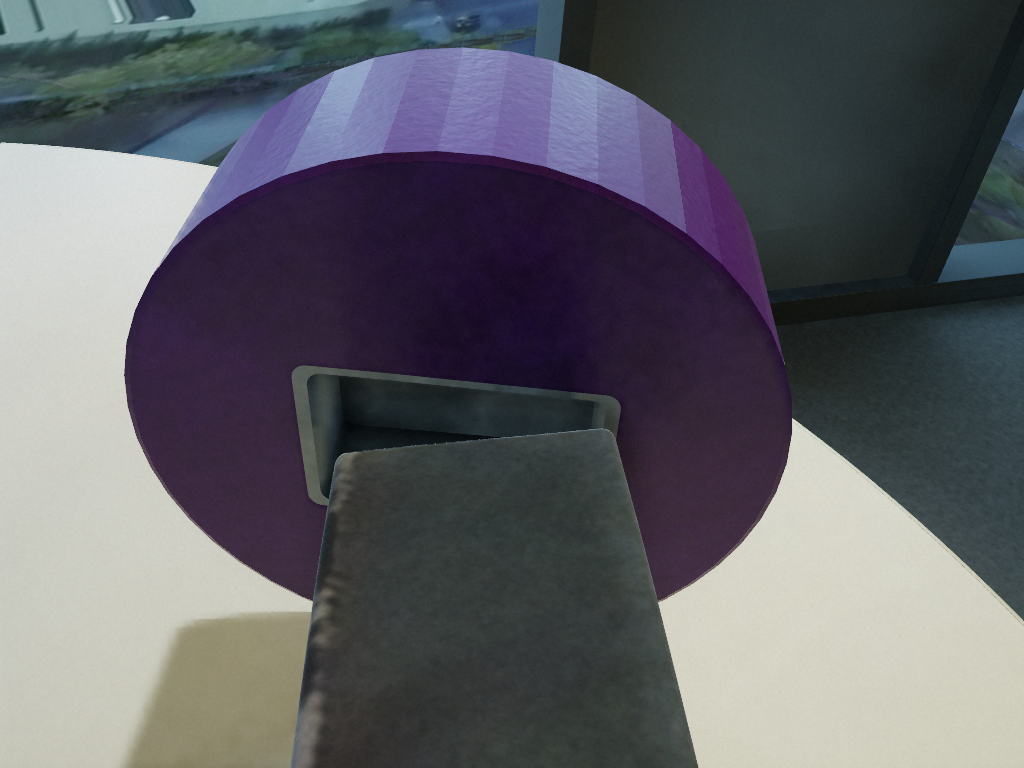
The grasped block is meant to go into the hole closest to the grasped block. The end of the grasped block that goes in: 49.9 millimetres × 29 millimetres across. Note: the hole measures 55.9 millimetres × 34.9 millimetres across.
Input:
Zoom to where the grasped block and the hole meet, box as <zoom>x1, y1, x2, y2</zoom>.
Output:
<zoom>200, 168, 800, 768</zoom>
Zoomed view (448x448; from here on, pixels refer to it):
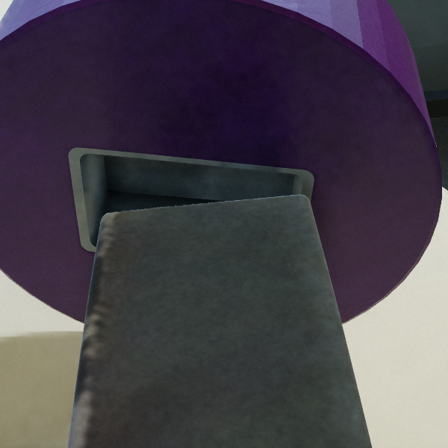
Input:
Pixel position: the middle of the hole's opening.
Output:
(190, 212)
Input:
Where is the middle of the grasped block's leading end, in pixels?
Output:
(210, 242)
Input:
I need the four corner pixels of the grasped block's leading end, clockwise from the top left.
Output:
(100, 209), (306, 186), (310, 272), (123, 293)
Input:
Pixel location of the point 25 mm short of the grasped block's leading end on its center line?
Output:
(214, 319)
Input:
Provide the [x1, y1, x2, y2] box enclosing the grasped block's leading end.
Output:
[100, 186, 310, 293]
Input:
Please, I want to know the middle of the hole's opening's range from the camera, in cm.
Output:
18.3 cm
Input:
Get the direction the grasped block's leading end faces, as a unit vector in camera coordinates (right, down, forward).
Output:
[-0.06, -0.57, 0.82]
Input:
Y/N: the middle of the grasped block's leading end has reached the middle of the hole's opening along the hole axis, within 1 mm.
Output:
no
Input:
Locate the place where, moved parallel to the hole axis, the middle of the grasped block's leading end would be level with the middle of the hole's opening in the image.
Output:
(214, 207)
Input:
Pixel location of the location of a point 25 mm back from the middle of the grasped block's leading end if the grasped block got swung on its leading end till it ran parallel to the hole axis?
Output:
(200, 327)
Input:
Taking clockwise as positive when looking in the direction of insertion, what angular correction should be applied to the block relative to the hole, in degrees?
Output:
9°
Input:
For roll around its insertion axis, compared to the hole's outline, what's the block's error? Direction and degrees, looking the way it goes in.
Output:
Counterclockwise 9°
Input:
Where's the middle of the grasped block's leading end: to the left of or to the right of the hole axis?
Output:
right
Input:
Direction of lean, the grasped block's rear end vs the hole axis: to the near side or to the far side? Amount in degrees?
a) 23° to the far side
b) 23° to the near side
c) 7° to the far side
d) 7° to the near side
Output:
d
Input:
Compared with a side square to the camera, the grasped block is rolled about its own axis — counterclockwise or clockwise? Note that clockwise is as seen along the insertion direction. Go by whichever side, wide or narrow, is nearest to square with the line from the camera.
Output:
counterclockwise
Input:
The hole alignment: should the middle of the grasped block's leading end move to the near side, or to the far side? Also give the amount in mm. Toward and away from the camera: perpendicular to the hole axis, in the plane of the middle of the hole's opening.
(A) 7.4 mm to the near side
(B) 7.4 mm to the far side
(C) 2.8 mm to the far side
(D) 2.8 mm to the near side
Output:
C
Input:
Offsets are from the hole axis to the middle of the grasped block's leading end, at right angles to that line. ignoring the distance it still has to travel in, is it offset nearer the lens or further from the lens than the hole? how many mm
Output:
nearer the lens, 2.8 mm
